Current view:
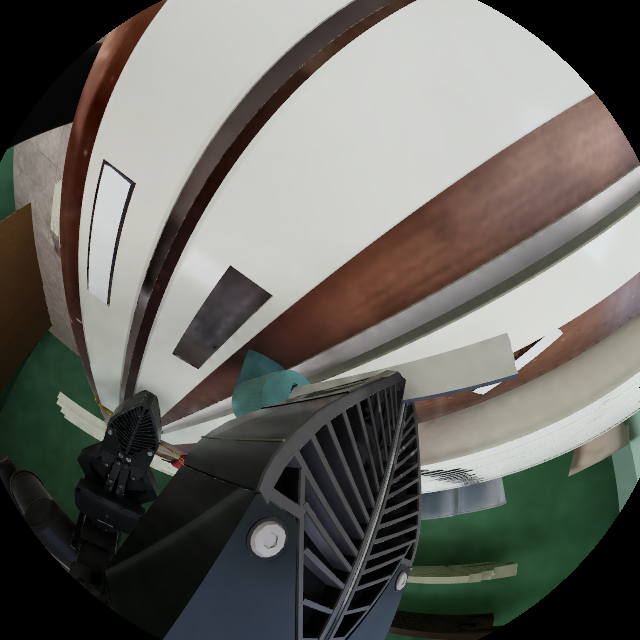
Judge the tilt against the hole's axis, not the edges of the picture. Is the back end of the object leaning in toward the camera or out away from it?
away
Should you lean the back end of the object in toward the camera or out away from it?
toward
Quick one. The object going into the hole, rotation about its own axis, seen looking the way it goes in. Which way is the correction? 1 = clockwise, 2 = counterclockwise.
2
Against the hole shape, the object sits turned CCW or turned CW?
CW
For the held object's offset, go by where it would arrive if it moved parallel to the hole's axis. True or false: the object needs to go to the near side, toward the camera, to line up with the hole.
False
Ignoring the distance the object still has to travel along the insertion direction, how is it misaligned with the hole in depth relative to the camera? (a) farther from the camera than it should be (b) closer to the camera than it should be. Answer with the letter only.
b
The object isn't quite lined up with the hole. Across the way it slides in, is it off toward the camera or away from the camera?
toward
